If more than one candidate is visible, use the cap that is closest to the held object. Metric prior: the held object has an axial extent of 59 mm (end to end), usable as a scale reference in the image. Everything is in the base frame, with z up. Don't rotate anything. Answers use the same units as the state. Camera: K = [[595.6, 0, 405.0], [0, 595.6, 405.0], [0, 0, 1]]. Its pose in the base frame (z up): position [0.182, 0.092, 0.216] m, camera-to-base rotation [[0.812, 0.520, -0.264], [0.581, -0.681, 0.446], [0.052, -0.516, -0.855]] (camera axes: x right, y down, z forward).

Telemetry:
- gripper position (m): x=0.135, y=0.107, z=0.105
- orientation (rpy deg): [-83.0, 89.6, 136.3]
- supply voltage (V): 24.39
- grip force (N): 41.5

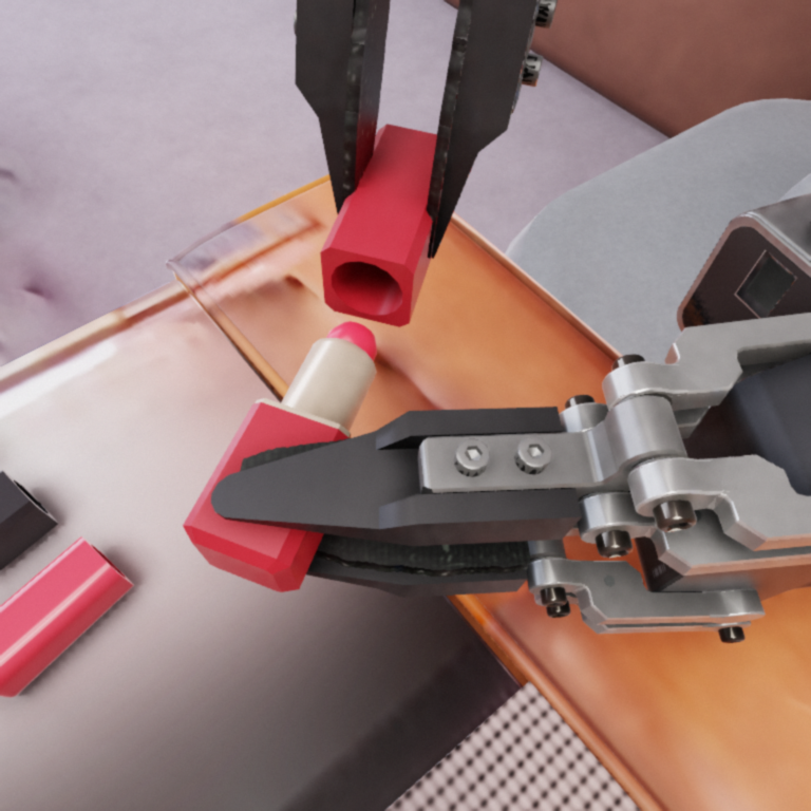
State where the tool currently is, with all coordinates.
x=0.135, y=0.107, z=0.105

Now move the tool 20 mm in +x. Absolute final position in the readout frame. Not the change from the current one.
x=0.155, y=0.107, z=0.105

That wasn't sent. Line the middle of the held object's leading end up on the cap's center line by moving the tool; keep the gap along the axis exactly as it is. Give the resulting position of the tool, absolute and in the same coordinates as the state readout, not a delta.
x=0.135, y=0.107, z=0.114
